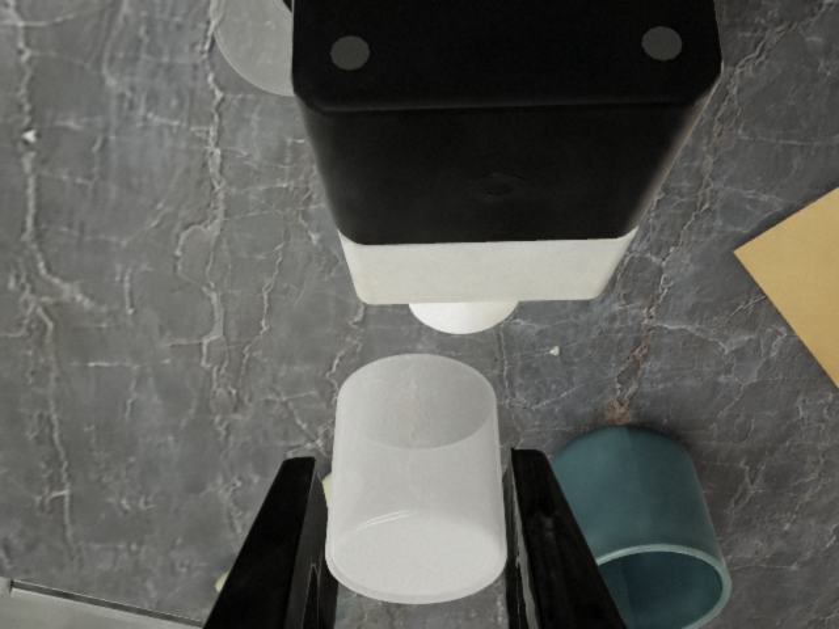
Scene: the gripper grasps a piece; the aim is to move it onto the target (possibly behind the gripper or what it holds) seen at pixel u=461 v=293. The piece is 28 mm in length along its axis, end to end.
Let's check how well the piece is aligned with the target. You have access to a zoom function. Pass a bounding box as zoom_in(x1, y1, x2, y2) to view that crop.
zoom_in(210, 159, 680, 629)
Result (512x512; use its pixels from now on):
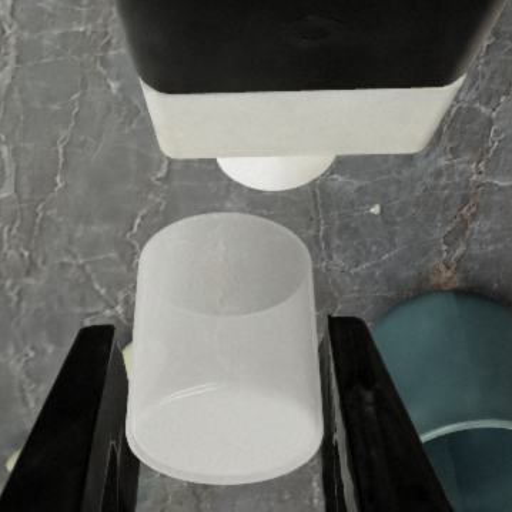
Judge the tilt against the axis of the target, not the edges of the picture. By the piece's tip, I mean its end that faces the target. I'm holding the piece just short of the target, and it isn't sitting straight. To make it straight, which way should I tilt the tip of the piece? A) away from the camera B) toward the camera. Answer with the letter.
A
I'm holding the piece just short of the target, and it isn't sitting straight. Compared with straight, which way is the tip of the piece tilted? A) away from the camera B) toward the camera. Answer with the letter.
B
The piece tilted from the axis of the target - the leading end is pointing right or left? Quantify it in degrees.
0°
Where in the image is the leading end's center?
(225, 268)
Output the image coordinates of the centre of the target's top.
(274, 147)
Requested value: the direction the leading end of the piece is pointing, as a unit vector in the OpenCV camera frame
[0.00, -0.72, 0.69]
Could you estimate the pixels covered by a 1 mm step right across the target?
5.8
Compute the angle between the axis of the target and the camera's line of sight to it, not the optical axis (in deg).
37
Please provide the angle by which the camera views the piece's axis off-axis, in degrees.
52
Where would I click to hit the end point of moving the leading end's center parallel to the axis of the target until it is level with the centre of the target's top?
(226, 145)
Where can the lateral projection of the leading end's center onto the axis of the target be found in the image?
(281, 269)
